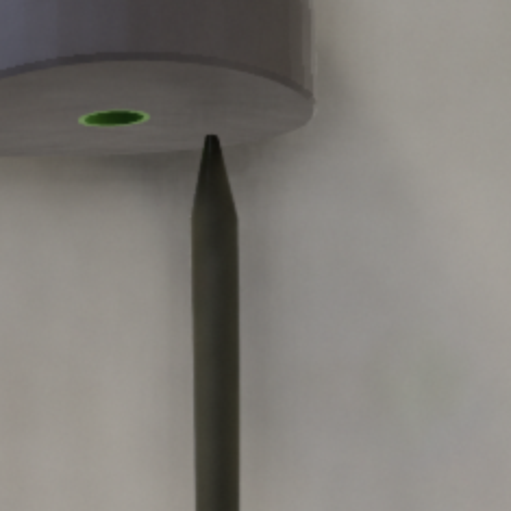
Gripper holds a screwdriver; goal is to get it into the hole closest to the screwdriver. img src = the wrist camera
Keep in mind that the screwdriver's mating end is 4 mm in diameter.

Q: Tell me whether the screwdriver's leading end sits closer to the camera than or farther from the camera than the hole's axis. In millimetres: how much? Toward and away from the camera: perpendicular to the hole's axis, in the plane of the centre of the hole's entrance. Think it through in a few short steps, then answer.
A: Leading end at [211, 136], hole at [113, 118]
Gap along the axis ≈ 2.6 mm
Pushed straight in, it lands at [211, 108]
Its miss has a component of 6.7 px closer to the camera
Scale that way ≈ 2.81 px/mm
Offset = 6.7 / 2.81 = 2.4 mm
Answer: 2.4 mm closer
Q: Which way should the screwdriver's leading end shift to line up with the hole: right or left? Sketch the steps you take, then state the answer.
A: Leading end at [211, 136], hole at [113, 118]
Gap along the axis ≈ 2.6 mm
Pushed straight in, it lands at [211, 108]
Its miss has a component of 97.4 px right
Scale that way ≈ 12.28 px/mm
Offset = 97.4 / 12.28 = 7.9 mm
Answer: left
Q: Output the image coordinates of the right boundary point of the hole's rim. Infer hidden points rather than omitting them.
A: [144, 116]
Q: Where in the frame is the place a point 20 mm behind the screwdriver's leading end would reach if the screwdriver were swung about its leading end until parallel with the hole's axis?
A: [215, 353]
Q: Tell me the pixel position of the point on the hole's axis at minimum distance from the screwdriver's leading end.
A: [114, 144]
